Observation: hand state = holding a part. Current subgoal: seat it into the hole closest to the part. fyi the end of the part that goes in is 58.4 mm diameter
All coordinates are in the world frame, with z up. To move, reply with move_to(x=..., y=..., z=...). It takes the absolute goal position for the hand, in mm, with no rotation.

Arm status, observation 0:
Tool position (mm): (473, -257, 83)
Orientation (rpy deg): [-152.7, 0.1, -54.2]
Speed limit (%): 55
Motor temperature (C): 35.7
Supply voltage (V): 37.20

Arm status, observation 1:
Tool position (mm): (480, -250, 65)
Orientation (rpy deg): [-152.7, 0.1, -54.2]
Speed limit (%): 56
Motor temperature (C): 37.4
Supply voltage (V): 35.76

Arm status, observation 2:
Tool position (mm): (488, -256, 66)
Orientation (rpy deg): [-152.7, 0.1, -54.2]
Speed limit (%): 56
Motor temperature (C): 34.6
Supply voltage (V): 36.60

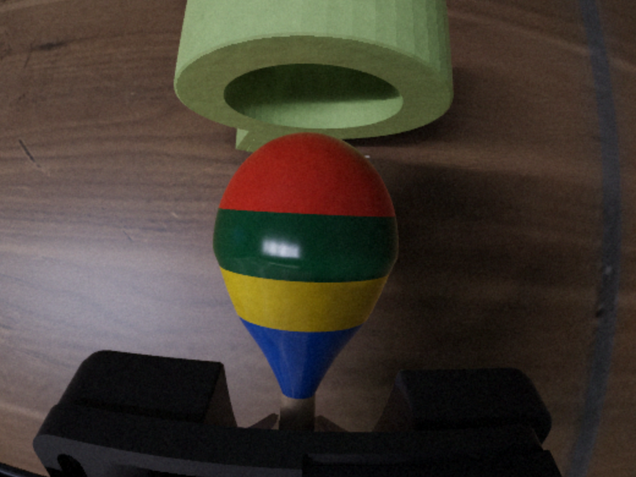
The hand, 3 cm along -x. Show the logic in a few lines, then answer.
Now at (488, -256, 66)
Move by (-30, 0, 0)
x: 488 - 30 = 458
y: -256 + 0 = -256
z: 66 + 0 = 66
Answer: move_to(x=458, y=-256, z=66)
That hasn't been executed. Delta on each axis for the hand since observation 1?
(8, -6, 1)
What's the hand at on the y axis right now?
-256 mm
